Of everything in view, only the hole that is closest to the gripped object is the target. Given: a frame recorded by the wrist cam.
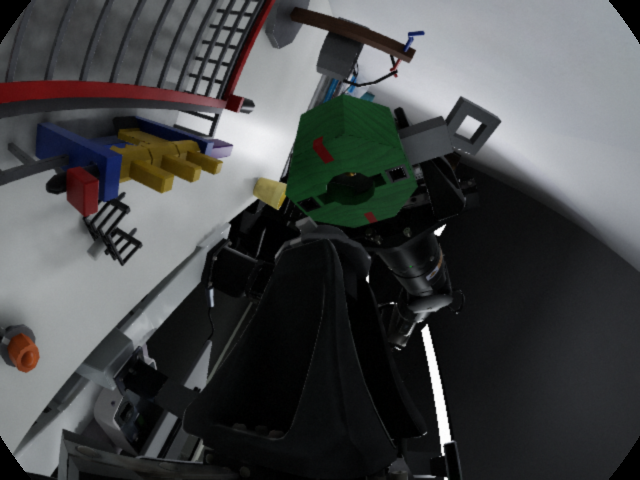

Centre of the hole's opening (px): (351, 189)
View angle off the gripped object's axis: 51 degrees
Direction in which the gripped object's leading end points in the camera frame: [0.04, -0.77, 0.63]
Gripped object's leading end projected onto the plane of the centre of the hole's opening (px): (326, 191)
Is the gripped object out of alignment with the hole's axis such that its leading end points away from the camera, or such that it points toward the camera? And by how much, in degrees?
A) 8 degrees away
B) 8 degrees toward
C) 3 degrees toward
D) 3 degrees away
A
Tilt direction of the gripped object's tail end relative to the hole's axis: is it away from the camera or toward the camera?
Toward
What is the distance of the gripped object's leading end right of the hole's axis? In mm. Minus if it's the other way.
-13.2
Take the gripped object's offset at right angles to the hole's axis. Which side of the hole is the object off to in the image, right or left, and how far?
Left, 13.2 mm
